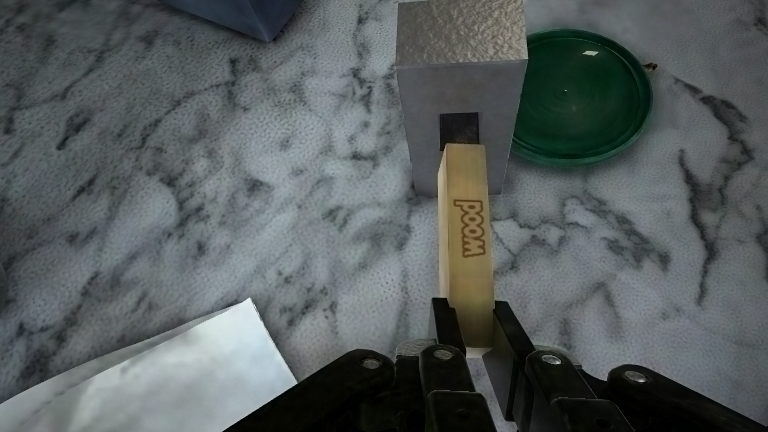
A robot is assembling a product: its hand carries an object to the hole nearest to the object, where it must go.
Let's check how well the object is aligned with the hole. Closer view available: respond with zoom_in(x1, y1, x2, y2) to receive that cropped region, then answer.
zoom_in(300, 40, 680, 420)
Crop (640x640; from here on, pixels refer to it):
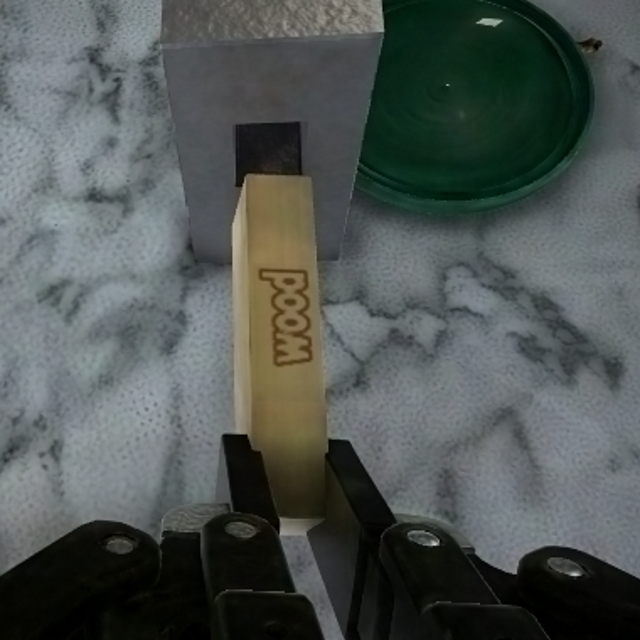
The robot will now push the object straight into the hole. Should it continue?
No. Roll the object 9° anticlockwise, as seen from its rear end. Then slide it straight in.
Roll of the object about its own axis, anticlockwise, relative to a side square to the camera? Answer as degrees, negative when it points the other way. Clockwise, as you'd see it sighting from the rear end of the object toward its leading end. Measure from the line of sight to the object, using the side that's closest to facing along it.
-11
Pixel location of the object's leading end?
(269,202)
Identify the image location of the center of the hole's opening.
(269,156)
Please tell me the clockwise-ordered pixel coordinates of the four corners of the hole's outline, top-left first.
(232,124), (308,121), (302,185), (235,187)
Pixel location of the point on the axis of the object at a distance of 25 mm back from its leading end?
(273,299)
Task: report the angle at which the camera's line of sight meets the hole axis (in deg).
57
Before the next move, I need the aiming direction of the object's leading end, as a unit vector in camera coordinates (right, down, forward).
[0.03, -0.92, 0.40]
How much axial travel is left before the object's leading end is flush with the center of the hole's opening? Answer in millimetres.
12.3 mm
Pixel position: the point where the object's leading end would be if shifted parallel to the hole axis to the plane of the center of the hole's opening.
(268,158)
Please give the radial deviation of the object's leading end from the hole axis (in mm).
0.6
